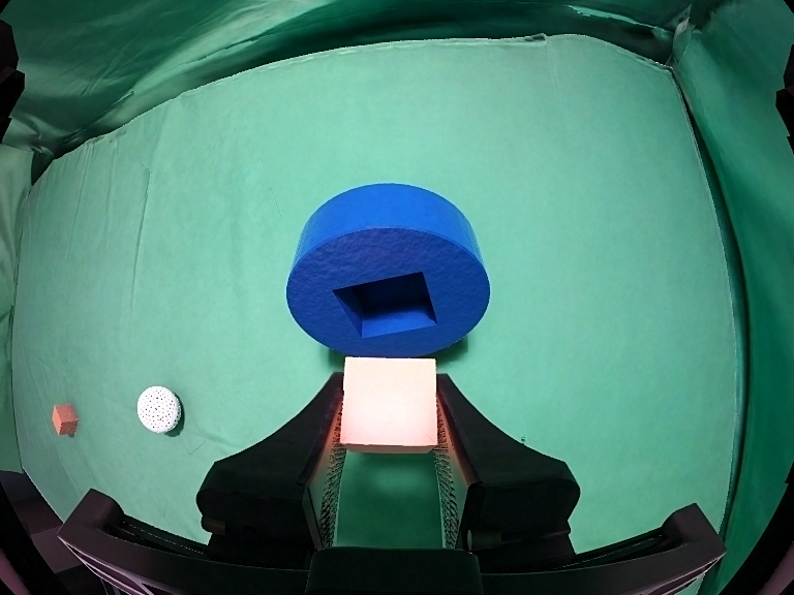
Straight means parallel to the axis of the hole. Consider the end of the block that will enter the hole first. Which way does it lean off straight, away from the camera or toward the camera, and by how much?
Toward the camera, 9°

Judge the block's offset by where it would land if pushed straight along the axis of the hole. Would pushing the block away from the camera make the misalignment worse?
Yes

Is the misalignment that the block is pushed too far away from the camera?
Yes

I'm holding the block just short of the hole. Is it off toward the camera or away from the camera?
It's off away from the camera.

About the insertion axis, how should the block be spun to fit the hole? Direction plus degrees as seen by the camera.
CCW 16°

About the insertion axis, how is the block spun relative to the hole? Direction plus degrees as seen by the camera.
CW 16°

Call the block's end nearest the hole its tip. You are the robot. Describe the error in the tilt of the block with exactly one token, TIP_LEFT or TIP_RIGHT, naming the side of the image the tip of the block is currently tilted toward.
TIP_RIGHT
